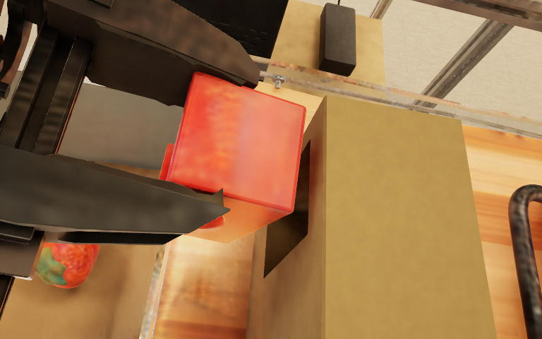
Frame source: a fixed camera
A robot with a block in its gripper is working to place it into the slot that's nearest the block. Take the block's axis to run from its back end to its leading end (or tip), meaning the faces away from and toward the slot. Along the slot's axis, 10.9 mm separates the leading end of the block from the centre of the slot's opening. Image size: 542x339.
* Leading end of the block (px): (262, 187)
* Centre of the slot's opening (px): (283, 218)
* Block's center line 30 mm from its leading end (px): (165, 162)
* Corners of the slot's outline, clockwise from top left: (310, 138), (307, 234), (263, 279), (268, 209)
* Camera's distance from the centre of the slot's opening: 14.5 cm
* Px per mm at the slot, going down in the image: 2.9
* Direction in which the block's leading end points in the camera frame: [0.93, 0.25, 0.28]
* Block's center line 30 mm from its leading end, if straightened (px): (164, 172)
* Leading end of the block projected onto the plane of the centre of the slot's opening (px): (296, 192)
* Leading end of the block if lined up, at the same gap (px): (252, 214)
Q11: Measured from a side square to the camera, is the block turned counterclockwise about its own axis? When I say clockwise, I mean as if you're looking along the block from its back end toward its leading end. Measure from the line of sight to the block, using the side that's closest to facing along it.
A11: Yes
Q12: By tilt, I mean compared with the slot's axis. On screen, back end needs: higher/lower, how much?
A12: Lower, 5°
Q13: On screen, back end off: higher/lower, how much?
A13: Higher, 5°
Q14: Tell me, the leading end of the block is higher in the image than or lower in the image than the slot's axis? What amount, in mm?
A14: Higher, 9.2 mm
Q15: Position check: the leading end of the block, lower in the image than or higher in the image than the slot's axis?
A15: Higher
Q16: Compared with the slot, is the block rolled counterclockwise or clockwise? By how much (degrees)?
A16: Clockwise, 7 degrees
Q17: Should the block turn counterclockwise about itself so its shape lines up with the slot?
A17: Yes
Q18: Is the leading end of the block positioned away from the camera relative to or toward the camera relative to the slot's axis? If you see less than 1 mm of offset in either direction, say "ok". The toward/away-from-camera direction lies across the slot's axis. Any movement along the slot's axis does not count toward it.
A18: Toward
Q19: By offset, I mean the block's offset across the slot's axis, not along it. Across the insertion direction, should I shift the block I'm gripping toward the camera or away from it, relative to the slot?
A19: I should shift it away from the camera.
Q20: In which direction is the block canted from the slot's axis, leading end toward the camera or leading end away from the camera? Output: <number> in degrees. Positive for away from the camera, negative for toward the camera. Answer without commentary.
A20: 8
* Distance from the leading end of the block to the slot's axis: 16.5 mm
